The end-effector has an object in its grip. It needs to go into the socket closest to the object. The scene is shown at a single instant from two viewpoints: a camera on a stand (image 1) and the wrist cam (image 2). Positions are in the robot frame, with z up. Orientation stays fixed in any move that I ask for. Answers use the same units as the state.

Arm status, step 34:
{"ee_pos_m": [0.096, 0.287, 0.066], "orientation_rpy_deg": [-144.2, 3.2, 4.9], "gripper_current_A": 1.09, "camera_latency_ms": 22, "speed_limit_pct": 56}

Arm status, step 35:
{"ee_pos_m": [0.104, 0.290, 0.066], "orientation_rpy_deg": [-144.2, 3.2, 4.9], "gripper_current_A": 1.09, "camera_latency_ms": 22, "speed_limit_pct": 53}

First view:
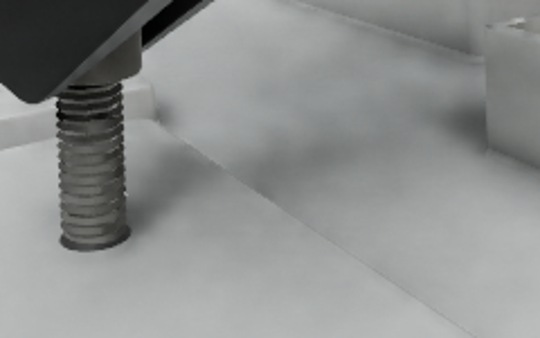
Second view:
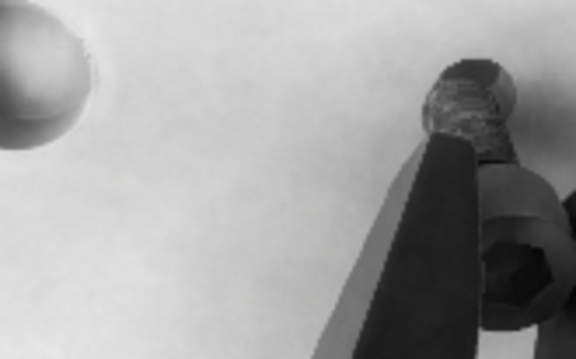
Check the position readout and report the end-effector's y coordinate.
0.290
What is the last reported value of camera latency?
22 ms
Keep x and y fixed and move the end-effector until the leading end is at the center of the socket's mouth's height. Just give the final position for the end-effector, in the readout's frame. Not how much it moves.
[0.104, 0.290, 0.064]
